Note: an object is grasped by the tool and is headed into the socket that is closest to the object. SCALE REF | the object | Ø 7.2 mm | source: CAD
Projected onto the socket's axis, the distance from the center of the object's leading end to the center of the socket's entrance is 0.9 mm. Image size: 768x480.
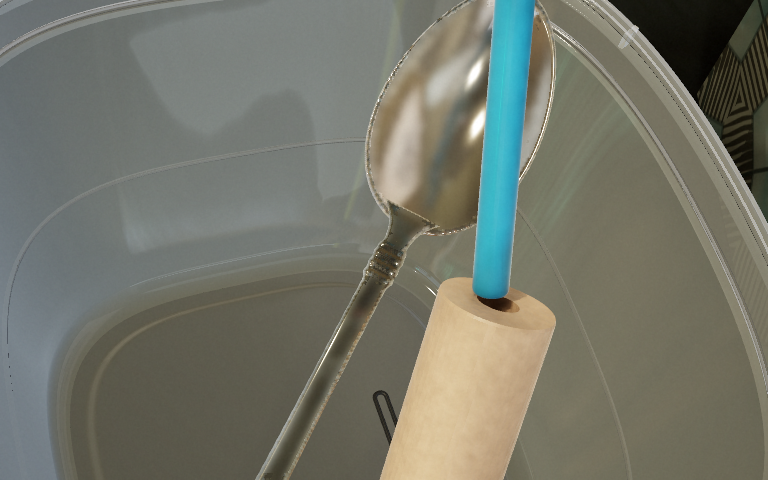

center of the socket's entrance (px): (498, 302)
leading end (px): (490, 293)
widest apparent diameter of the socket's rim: 45 px
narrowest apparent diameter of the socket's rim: 14 px
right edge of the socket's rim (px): (519, 309)
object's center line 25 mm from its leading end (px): (500, 172)
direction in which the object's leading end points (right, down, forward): [-0.05, 0.92, 0.39]
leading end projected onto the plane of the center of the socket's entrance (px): (488, 297)
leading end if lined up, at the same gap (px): (499, 298)
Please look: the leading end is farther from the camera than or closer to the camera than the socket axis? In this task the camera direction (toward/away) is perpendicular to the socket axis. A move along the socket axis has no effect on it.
farther
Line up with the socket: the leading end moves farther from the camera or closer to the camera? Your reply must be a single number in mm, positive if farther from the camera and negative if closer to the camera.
-1.3
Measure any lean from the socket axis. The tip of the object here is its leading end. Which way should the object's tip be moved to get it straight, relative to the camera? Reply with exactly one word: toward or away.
toward
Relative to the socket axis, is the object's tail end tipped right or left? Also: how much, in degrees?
12 degrees left
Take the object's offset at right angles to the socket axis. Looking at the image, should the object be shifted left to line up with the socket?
No
